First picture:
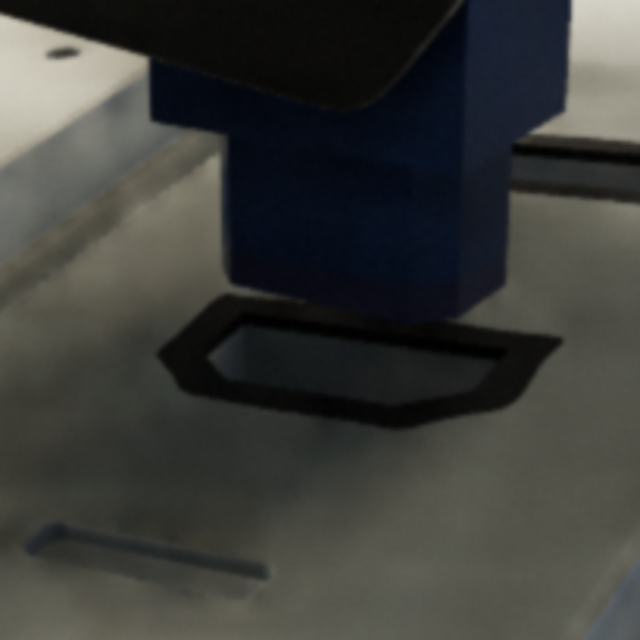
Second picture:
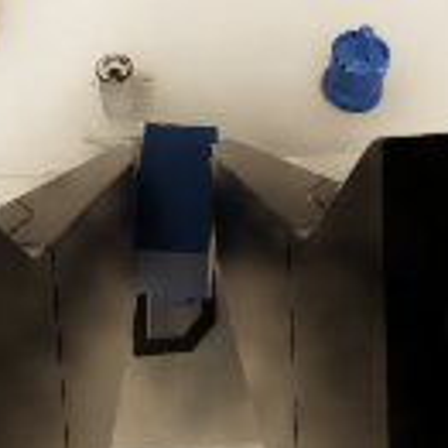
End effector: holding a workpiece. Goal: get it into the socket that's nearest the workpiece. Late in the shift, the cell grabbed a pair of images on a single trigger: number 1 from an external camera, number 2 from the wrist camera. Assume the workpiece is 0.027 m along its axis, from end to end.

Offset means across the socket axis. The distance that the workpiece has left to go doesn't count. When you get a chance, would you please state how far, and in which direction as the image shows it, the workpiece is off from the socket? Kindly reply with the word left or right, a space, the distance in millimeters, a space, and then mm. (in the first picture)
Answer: right 0.8 mm
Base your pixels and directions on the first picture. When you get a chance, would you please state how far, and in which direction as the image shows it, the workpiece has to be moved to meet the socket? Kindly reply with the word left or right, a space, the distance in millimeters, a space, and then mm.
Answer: left 0.8 mm
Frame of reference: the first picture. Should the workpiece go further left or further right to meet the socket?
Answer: left
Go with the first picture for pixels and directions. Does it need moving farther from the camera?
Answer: Yes.
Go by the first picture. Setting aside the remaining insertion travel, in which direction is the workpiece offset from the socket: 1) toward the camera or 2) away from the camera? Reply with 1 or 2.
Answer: 1
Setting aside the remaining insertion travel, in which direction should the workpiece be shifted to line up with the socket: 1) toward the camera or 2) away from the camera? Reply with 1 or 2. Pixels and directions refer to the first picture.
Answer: 2
